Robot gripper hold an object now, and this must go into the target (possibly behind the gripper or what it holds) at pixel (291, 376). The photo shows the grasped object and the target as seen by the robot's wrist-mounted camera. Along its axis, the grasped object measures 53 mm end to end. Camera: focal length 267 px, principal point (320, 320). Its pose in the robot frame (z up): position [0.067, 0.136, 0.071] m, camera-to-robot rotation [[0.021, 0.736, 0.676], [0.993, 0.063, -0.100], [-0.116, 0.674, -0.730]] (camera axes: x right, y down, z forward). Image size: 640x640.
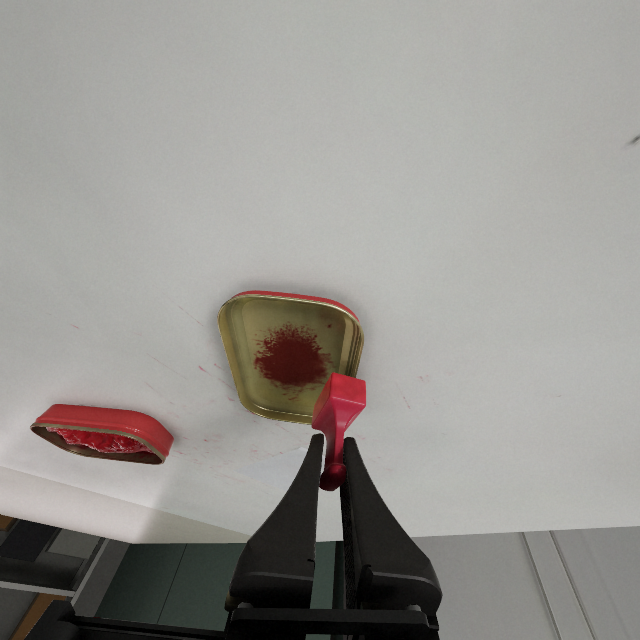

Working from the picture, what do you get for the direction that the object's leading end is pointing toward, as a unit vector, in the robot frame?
[0.00, 0.00, -1.00]
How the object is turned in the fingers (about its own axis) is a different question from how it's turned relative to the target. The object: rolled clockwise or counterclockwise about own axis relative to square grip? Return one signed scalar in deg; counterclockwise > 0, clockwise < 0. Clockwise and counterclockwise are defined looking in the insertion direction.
-13
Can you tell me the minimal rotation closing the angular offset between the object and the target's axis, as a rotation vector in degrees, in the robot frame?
[0, 0, 0]
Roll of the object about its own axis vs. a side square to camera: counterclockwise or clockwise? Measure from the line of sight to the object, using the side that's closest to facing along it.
Clockwise
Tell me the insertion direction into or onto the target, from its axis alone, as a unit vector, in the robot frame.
[0.00, 0.00, -1.00]
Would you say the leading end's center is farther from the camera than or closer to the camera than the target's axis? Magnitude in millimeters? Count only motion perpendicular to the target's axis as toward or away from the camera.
Closer, 5.9 mm
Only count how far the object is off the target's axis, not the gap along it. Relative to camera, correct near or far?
Far
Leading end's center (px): (338, 393)
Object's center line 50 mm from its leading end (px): (331, 481)
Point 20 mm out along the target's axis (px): (284, 403)
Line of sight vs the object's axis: 58 deg
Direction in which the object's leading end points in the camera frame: [0.11, -0.68, 0.73]
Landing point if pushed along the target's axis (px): (339, 379)
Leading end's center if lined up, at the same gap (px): (287, 390)
